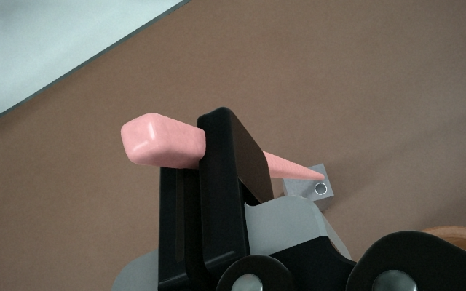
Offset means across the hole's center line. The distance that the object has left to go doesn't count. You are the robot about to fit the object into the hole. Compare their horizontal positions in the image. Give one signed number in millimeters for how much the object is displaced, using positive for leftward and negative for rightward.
-1.1 mm
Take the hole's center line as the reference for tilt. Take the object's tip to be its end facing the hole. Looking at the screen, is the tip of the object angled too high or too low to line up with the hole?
Too high
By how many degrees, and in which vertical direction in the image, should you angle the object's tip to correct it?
11.3° down
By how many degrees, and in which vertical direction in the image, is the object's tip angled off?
11.3° up
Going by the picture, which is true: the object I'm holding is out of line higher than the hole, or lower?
higher
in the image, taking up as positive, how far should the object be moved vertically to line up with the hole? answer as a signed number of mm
-7.2 mm
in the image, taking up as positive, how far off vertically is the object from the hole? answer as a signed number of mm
+7.2 mm
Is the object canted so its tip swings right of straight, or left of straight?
Right
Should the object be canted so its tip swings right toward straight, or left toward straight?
Left
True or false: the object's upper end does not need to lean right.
false
